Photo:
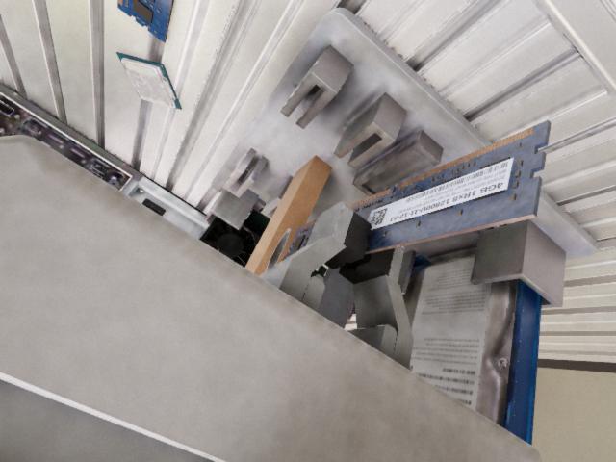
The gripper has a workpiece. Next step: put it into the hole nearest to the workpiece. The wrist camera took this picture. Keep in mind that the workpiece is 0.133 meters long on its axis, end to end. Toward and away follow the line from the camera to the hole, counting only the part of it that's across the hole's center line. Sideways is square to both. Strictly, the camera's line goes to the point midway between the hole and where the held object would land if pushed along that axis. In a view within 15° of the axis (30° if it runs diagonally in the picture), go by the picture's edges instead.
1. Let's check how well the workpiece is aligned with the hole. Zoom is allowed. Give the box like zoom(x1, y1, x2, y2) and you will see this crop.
zoom(180, 140, 410, 370)
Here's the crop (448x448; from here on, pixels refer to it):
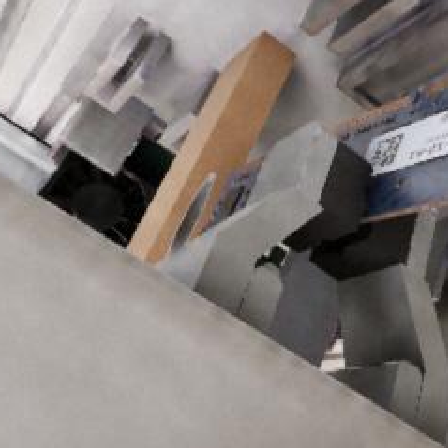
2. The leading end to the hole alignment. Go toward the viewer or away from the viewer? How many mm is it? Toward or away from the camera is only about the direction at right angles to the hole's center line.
toward, 1.7 mm
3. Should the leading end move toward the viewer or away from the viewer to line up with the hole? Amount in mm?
toward, 1.7 mm
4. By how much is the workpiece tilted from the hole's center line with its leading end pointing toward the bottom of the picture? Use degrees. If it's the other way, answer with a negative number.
-4
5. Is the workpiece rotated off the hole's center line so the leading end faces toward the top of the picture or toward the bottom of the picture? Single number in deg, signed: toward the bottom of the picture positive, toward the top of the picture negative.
-4
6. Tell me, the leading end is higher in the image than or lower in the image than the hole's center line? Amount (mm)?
lower, 1.3 mm
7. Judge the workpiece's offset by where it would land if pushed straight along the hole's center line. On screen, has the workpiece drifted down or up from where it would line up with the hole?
Down
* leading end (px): (211, 214)
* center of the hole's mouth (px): (190, 220)
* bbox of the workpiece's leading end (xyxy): [187, 170, 235, 260]
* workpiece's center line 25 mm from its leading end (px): (255, 199)
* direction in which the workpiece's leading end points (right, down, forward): [-0.50, 0.19, 0.85]
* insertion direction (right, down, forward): [-0.48, 0.26, 0.84]
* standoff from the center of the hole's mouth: 10.6 mm
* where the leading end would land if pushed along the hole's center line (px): (196, 221)
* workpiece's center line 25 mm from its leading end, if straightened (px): (254, 193)
